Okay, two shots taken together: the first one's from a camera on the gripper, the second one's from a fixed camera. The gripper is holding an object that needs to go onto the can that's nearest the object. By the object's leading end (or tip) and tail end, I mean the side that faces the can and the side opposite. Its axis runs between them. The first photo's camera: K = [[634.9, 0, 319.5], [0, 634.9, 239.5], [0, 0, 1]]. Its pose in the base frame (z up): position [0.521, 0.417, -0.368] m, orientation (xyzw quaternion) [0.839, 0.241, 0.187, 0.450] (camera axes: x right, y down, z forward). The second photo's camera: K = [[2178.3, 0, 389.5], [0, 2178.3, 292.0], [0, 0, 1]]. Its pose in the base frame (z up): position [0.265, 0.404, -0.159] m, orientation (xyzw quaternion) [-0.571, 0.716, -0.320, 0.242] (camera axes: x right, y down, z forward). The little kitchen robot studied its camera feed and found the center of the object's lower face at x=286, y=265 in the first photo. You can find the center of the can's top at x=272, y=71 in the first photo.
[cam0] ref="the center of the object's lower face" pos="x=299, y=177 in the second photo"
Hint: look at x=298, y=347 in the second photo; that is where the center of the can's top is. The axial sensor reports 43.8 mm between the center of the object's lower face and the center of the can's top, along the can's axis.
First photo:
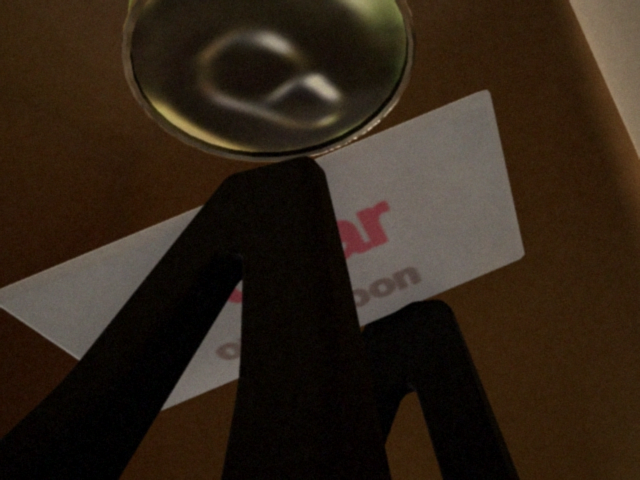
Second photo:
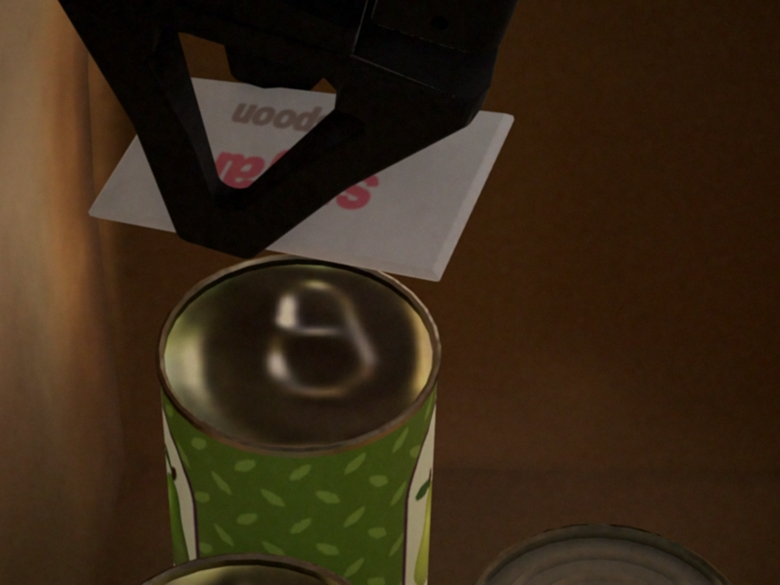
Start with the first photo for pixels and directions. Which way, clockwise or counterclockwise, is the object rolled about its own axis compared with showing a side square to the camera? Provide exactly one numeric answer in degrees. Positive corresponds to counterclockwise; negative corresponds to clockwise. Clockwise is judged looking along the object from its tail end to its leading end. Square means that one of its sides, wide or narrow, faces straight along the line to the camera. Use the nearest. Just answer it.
11
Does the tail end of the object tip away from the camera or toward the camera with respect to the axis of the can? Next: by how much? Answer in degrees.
toward, 12°
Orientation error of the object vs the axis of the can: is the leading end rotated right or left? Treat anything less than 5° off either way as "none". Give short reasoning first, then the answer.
Leading end at x=286, y=265
10 mm back along its center line: x=300, y=313
If it were straight, that would be at x=291, y=321
The difference has a component of 10.1 px right
At about 6.61 px/mm, that's 10.1 / 6.61 = 1.5 mm
Its tail end leans asin(1.5 / 10) = 9° that way, so its leading end points left
=> left
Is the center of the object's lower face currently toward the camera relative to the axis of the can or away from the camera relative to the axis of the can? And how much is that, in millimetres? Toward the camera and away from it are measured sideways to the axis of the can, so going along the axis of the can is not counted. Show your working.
The first photo: leading end at x=286, y=265, can at x=272, y=71
The second photo: leading end at x=299, y=177, can at x=298, y=347
Let g be the gap along the axis, d the offset away from the first photo's camera, and s the offset to the right in the first photo
s ≈ -0.3 mm
In the first photo it looks 30.2 mm out along the axis: 0.68 g + 0.73 d = 30.2
In the second photo it looks 0.5 mm across the axis (right is positive): 0.69 d - 0.72 s = 0.5
Solving: g = 44.0 mm, d = 0.4 mm
=> away, 0.4 mm
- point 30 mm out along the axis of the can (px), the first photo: x=282, y=194
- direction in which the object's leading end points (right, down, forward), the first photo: [-0.25, -0.70, 0.67]
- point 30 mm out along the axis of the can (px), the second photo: x=297, y=233
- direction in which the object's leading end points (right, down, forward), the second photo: [0.23, 0.68, 0.69]
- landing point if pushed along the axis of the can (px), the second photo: x=301, y=346
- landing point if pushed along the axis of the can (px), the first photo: x=271, y=72
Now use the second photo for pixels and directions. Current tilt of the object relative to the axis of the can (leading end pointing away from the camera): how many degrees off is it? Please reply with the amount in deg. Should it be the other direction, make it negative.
2
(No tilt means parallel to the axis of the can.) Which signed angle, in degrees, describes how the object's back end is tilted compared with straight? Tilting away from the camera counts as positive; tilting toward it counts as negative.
-2°
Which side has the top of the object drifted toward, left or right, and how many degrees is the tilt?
Left, 15°
